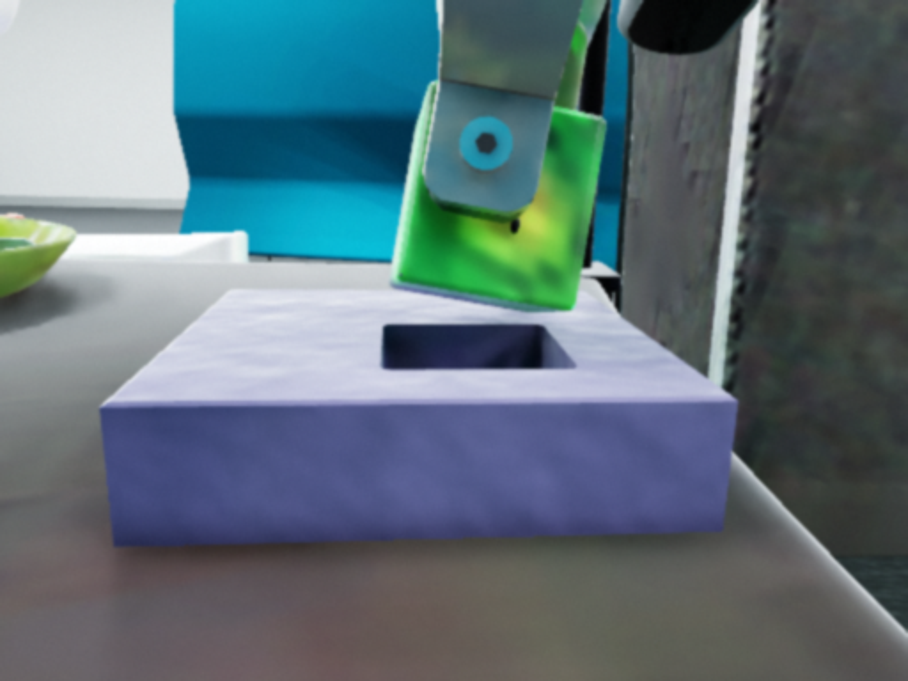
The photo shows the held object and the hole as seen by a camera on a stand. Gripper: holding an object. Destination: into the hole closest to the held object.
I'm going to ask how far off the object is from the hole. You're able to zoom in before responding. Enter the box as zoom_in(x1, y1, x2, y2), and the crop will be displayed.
zoom_in(360, 60, 760, 460)
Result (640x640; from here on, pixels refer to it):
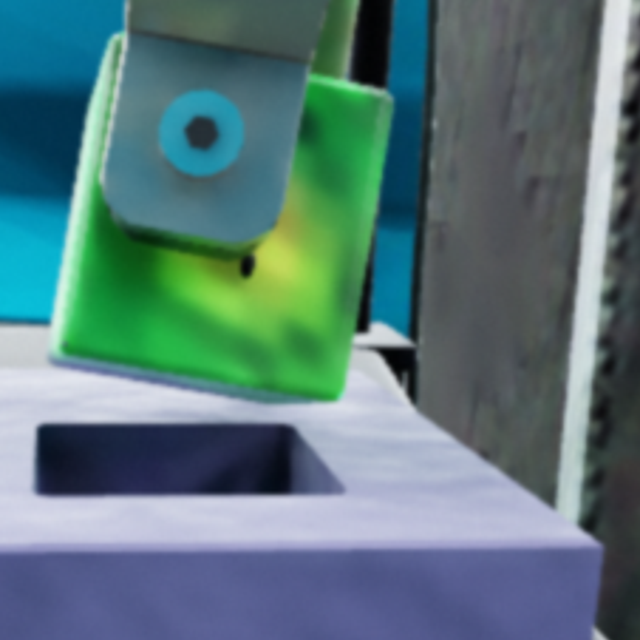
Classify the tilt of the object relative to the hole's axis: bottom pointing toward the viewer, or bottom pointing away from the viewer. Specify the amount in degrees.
toward, 14 degrees
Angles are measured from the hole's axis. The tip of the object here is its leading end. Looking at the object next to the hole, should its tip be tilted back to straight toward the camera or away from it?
Its tip should be tilted back away from the camera.
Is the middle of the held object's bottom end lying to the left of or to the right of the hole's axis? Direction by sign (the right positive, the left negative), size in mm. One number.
0
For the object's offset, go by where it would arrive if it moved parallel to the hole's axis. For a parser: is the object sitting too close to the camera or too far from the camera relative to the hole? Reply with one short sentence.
It is too far from the camera.
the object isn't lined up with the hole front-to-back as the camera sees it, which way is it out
back, away from the camera
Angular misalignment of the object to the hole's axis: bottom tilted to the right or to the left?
left
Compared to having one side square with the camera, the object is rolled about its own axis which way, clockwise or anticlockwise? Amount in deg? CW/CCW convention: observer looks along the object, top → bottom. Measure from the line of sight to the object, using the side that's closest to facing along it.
anticlockwise, 9 degrees
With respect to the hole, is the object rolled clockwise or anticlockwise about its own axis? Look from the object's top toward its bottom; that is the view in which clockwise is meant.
anticlockwise
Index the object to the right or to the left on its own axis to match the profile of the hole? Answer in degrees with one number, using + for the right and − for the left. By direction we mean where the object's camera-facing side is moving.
-2
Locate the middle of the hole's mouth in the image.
(177, 455)
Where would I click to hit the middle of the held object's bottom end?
(180, 383)
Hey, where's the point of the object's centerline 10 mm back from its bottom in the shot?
(194, 301)
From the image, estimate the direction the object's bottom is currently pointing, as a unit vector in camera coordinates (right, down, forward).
[-0.17, 0.99, 0.00]
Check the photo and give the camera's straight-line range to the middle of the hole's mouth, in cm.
13.9 cm
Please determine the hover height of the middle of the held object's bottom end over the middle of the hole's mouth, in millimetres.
7 mm
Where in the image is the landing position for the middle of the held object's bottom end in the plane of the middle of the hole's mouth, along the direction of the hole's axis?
(179, 441)
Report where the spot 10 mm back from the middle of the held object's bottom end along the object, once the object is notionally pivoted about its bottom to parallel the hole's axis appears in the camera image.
(183, 300)
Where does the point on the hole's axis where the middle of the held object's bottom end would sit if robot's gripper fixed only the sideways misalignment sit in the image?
(179, 394)
